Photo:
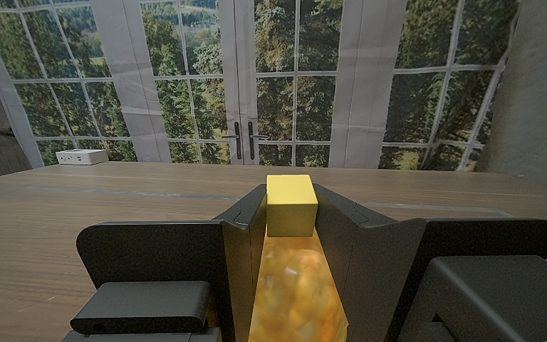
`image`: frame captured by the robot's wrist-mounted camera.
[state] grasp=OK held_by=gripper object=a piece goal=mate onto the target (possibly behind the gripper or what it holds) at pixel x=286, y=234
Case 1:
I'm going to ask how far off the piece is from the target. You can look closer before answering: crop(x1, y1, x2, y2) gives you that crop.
crop(250, 150, 350, 250)
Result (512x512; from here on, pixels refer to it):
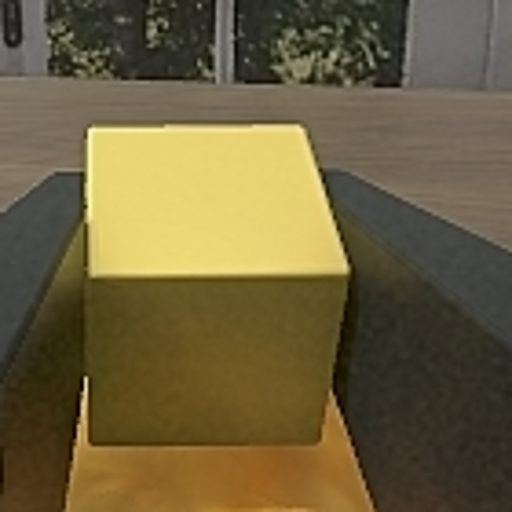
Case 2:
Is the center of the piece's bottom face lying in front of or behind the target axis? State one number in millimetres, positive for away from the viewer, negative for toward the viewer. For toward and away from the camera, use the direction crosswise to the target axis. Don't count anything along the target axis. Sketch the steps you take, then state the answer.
Leading end at (195, 360), target at (188, 431)
Gap along the axis ≈ 5.5 mm
Pushed straight on, it lands at (194, 401)
Its miss has a component of 30.1 px away from the viewer
Scale that way ≈ 5.22 px/mm
Offset = 30.1 / 5.22 = 5.8 mm
Answer: 5.8
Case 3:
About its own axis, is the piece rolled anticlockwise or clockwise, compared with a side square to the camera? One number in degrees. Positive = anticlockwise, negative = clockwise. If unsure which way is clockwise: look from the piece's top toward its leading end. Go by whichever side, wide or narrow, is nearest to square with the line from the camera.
8
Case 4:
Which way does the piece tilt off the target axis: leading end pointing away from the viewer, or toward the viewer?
Away
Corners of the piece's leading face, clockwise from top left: (90, 287), (284, 285), (321, 447), (87, 450)
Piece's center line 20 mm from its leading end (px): (204, 225)
